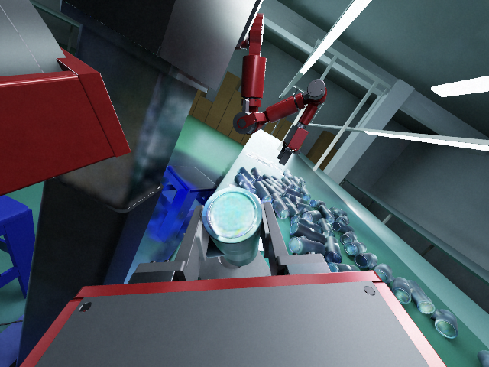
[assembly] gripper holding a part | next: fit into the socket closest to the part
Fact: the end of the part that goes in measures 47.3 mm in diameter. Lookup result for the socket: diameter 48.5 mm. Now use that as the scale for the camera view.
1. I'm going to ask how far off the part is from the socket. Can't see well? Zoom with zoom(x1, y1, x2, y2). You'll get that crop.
zoom(170, 160, 320, 310)
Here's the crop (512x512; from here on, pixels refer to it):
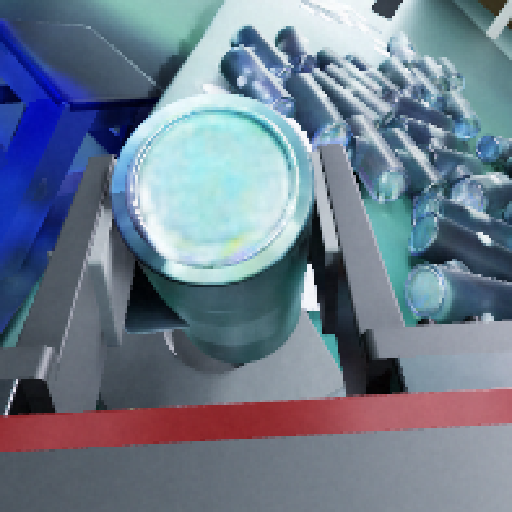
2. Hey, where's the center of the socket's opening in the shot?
(216, 313)
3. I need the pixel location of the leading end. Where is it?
(239, 296)
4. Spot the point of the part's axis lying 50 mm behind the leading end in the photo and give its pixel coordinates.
(230, 257)
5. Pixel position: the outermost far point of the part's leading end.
(220, 238)
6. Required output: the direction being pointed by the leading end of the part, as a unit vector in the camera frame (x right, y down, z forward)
[0.04, 0.53, 0.85]
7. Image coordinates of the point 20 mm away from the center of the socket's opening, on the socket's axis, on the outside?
(211, 300)
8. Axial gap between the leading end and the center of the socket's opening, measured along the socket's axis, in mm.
Hard to tell at this size: probably 37 to 68 mm. A closer look would help.
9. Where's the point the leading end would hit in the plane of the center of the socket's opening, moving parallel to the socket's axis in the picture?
(247, 327)
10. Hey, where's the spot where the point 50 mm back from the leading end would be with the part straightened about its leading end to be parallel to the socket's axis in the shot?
(227, 247)
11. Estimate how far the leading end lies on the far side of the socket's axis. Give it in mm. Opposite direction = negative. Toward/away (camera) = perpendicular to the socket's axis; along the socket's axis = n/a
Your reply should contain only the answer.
-10.1
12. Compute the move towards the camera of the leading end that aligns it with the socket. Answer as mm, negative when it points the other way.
-10.1
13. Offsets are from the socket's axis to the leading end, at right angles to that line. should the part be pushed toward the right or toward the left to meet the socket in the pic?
toward the left
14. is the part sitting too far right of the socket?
yes
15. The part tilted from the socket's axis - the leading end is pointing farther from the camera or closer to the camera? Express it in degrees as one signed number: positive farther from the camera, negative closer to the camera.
3.5
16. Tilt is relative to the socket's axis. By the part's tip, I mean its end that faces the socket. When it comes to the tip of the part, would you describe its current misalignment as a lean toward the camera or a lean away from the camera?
Away
